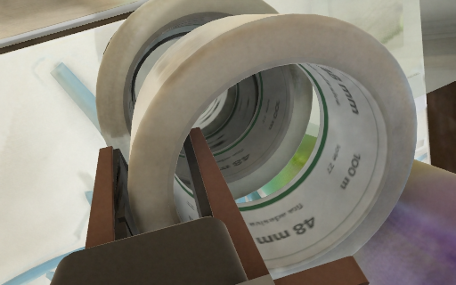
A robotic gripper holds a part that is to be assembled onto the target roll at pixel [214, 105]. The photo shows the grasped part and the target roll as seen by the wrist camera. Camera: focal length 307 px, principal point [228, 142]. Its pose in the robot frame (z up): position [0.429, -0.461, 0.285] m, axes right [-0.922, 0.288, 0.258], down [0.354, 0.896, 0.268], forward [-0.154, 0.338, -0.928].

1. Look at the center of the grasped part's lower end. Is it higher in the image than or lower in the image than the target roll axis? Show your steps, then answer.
Leading end at [246, 133], target roll at [214, 105]
Gap along the axis ≈ 10.3 mm
Pushed straight on, it lands at [240, 128]
Its miss has a component of 24.1 px toward the bottom of the picture
Scale that way ≈ 1.99 px/mm
Offset = 24.1 / 1.99 = 12.1 mm
=> lower
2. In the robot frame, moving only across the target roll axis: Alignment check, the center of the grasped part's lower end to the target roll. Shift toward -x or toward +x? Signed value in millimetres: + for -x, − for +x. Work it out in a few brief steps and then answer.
Move to the right ≈ -13.1 mm, along [-0.95, 0.30, 0.00]
Move toward the bottom of the picture ≈ -12.1 mm, along [0.30, 0.95, 0.00]
x: -13.1 × -0.95 + -12.1 × 0.3 = 8.8 mm
=> -8.8
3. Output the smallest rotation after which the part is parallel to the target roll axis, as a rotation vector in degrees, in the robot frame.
[6, -2, 0]
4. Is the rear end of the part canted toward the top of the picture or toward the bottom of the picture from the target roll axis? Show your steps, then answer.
Leading end at [246, 133]
30 mm back along its center line: [270, 159]
If it were straight, that would be at [271, 151]
The difference has a component of 7.8 px toward the bottom of the picture
At about 2.46 px/mm, that's 7.8 / 2.46 = 3.2 mm
Its rear end leans asin(3.2 / 30) = 6° that way, so its leading end points toward the top of the picture
=> down
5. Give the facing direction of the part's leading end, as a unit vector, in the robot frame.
[-0.03, -0.10, -0.99]
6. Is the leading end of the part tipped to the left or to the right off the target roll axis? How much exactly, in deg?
0°
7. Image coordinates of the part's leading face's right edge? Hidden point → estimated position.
[342, 126]
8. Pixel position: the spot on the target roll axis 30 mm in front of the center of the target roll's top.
[231, 117]
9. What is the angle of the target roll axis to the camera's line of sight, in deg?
15
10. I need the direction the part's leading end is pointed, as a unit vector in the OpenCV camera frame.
[-0.25, -0.37, 0.89]
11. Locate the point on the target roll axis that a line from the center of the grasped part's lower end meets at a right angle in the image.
[219, 109]
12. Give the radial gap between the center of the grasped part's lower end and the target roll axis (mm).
17.9
